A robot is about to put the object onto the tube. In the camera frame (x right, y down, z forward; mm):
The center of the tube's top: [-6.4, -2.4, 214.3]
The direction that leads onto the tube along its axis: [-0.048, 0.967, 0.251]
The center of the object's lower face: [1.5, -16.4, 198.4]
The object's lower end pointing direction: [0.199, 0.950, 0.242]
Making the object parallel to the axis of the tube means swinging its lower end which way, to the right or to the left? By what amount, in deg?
left, 14°

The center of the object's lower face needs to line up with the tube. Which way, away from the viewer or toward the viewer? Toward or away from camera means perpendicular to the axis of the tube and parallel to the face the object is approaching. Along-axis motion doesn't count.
away

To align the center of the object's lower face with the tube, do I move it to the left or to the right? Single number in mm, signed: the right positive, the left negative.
-7.0

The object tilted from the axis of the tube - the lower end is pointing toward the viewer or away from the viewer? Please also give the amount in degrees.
0°
